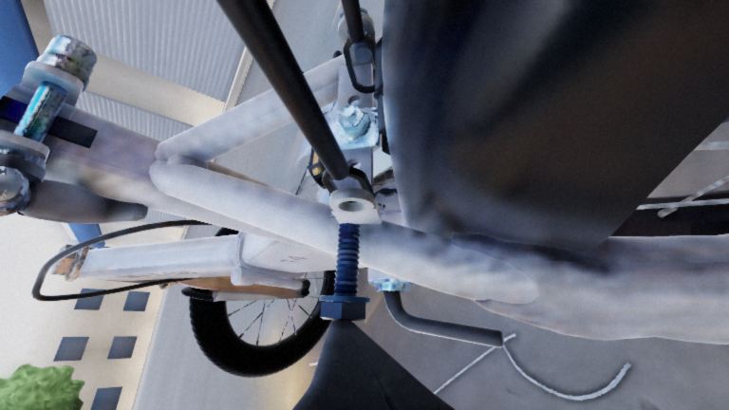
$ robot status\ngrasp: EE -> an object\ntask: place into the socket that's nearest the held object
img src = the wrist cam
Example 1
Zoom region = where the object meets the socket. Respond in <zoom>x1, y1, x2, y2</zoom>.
<zoom>300, 160, 480, 340</zoom>
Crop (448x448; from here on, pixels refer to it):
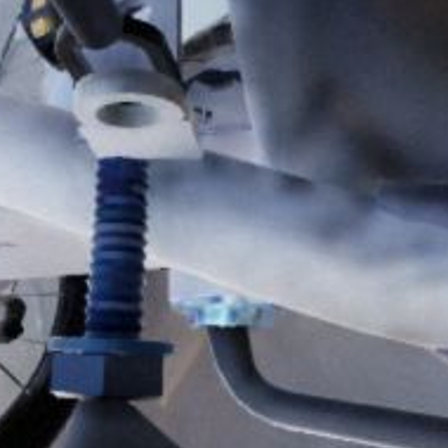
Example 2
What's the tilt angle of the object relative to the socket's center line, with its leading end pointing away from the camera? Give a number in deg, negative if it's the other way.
-5
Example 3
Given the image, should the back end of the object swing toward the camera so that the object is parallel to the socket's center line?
Yes
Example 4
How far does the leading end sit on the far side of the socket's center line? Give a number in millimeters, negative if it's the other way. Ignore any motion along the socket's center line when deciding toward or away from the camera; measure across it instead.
-2.3
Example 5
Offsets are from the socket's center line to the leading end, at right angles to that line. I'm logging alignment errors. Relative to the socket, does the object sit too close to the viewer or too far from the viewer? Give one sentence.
It sits too close to the viewer.
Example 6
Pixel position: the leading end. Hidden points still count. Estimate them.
(123, 164)
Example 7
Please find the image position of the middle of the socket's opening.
(128, 115)
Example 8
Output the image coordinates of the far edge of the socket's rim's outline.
(128, 128)
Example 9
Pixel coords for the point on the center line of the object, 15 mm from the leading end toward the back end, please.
(114, 317)
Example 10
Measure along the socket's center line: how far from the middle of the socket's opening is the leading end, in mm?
6.3 mm
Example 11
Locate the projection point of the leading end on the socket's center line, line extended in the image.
(126, 171)
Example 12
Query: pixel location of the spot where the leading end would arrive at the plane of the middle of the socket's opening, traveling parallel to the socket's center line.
(126, 107)
